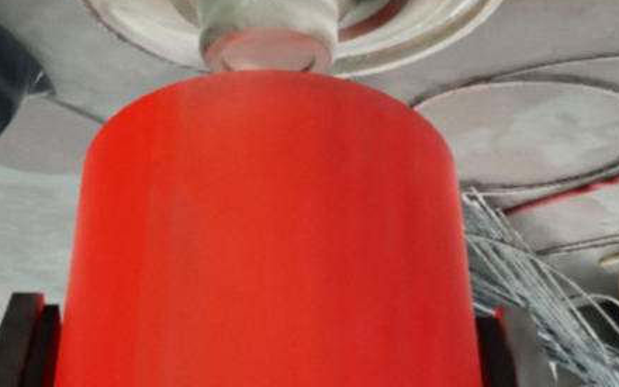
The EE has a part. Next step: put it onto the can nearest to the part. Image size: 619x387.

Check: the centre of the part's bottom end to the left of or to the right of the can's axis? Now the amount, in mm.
right, 0.2 mm
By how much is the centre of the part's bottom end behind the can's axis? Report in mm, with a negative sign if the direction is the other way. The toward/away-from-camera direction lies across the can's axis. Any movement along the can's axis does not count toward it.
3.9
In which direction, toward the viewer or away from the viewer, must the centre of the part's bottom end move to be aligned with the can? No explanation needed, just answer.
toward
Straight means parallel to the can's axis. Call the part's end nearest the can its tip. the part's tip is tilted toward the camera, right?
no
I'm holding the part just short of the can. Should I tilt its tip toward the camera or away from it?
Toward the camera.
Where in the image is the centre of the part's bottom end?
[268, 191]
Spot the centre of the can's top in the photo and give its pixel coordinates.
[267, 60]
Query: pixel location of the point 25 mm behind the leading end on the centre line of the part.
[266, 343]
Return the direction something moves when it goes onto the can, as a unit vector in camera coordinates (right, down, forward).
[0.03, -0.90, 0.44]
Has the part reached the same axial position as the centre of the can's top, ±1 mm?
no
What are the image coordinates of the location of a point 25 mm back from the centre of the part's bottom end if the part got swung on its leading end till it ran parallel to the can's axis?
[267, 357]
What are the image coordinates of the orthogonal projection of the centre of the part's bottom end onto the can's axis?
[267, 181]
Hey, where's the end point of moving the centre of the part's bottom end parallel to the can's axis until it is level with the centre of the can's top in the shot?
[268, 72]
